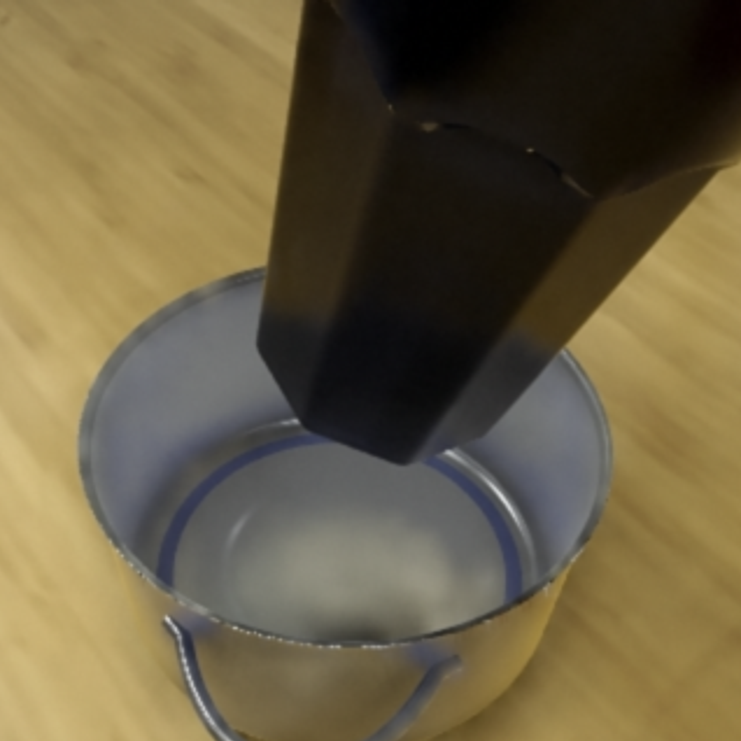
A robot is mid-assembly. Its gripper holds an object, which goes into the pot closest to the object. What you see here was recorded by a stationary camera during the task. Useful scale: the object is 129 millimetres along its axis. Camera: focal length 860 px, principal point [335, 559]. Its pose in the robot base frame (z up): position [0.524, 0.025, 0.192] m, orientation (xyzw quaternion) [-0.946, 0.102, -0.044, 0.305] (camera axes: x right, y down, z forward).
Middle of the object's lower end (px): [383, 357]
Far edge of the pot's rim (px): [359, 262]
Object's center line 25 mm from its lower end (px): [421, 274]
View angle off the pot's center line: 45°
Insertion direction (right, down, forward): [-0.02, 0.59, 0.81]
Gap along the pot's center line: 11 mm
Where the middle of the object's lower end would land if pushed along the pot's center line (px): [380, 395]

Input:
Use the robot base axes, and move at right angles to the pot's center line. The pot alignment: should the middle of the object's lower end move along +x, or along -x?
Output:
-x

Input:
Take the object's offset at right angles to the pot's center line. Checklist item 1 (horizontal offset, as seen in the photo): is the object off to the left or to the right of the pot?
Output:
Right

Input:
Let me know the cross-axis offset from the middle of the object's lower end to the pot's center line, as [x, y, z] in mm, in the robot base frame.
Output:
[-9.1, -5.5, 0.0]

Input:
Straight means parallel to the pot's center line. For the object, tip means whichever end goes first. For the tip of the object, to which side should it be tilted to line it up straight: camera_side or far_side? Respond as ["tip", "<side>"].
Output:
["tip", "camera_side"]

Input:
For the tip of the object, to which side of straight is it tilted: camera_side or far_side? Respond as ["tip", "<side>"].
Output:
["tip", "far_side"]

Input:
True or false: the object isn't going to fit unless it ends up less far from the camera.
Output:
True

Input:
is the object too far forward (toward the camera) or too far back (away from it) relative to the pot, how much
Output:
too far back, 8 mm

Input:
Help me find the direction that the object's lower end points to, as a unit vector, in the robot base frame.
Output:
[-0.17, 0.22, -0.96]
